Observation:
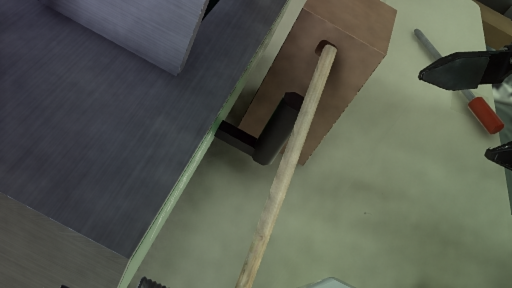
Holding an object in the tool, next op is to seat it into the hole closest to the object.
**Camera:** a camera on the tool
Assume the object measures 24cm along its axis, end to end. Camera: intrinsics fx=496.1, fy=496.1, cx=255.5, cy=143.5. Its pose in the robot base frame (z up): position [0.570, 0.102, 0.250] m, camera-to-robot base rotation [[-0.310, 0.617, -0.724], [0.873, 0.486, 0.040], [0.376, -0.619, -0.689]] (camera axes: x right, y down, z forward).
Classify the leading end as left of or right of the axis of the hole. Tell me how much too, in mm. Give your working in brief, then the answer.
Leading end at x=329, y=49, hole at x=326, y=50
Gap along the axis ≈ 3.9 mm
Pushed straight in, it lands at x=331, y=46
Its miss has a component of 3.4 px right
Scale that way ≈ 1.63 px/mm
Offset = 3.4 / 1.63 = 2.1 mm
Final answer: Right, 2.1 mm
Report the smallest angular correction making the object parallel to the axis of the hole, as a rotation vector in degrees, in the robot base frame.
[0, -12, -4]
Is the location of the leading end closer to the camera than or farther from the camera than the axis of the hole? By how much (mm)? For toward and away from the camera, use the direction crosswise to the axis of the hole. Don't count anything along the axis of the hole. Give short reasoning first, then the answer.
Leading end at x=329, y=49, hole at x=326, y=50
Gap along the axis ≈ 3.9 mm
Pushed straight in, it lands at x=331, y=46
Its miss has a component of 5.3 px closer to the camera
Scale that way ≈ 1.44 px/mm
Offset = 5.3 / 1.44 = 3.7 mm
Final answer: Closer, 3.7 mm
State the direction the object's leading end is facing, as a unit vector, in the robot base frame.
[-0.98, -0.07, 0.21]
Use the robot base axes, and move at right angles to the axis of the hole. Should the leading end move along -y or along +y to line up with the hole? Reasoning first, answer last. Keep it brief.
Move right ≈ -2.1 mm, along [0.00, 0.99, 0.14]
Move farther from the camera ≈ 3.7 mm, along [0.00, 0.14, -0.99]
y: -2.1 × 0.99 + 3.7 × 0.14 = -1.6 mm
Final answer: -y
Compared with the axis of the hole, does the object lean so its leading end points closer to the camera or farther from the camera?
Closer
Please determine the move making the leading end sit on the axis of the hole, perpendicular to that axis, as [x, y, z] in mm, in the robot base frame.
[0.0, -1.5, -3.9]
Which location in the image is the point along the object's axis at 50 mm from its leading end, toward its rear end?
x=308, y=109
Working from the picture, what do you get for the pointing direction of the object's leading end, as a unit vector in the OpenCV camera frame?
[0.32, -0.76, 0.56]
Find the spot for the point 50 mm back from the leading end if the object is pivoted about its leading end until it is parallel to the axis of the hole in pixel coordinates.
x=311, y=94
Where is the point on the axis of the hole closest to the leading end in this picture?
x=324, y=53
